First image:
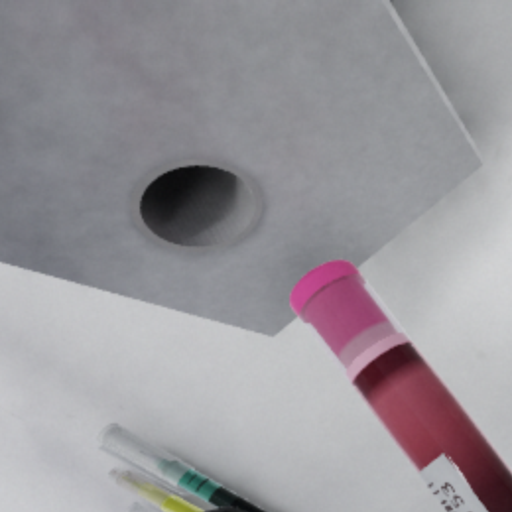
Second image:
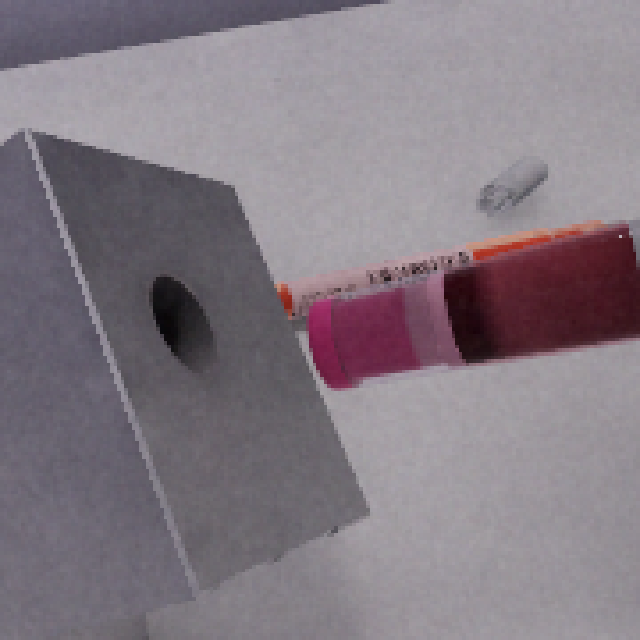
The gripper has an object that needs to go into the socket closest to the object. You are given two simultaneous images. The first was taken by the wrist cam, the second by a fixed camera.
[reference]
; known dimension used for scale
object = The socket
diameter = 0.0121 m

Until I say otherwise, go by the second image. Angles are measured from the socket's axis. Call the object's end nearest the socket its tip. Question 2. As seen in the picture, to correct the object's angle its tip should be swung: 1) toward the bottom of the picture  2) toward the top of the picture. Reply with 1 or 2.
1
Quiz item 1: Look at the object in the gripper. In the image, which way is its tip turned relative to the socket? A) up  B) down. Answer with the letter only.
A
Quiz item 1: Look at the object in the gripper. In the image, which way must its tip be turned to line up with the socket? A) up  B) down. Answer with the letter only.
B
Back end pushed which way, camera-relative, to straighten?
Toward the camera.
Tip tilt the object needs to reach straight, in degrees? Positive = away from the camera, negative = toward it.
+1.6°
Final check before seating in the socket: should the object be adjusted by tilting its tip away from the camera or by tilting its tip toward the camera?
It should be adjusted by tilting its tip 1.6° away from the camera.
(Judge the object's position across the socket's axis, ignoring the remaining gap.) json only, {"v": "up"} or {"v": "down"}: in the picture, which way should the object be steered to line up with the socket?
{"v": "up"}
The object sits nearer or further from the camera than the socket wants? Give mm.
Further, 4 mm.
